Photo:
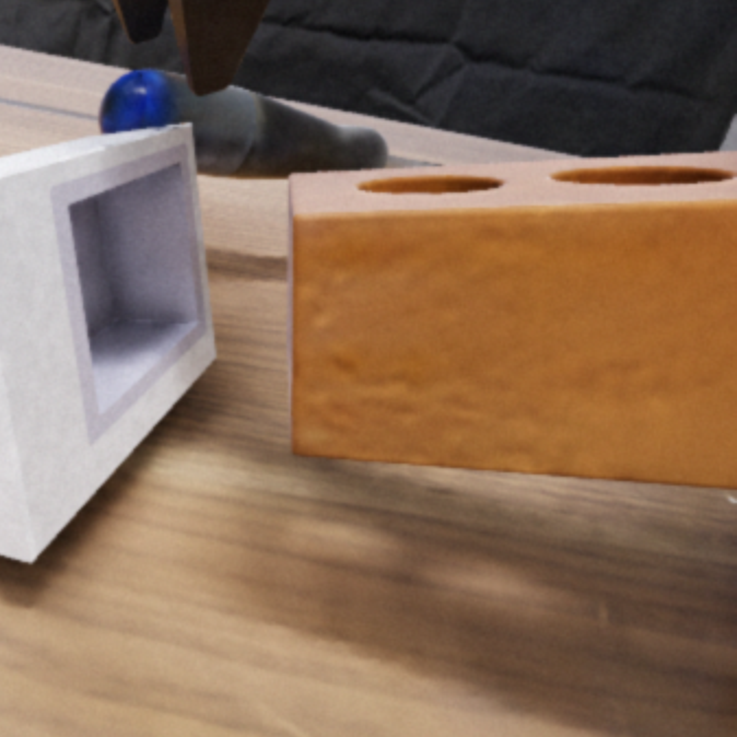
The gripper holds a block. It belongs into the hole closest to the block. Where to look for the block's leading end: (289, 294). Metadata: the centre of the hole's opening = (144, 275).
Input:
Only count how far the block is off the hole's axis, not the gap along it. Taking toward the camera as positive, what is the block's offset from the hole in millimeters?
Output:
3.2 mm

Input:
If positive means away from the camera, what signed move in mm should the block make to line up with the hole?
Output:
+3.2 mm

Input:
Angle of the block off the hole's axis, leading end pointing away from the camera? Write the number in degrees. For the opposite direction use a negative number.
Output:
-15

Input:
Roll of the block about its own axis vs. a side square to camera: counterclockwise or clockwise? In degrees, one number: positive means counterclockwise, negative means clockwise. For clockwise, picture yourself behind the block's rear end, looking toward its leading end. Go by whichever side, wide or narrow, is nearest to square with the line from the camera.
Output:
16

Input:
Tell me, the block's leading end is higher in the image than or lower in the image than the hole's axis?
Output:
lower

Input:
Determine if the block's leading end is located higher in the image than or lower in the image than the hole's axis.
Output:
lower

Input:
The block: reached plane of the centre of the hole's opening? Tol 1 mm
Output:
no
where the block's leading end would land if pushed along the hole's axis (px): (137, 293)
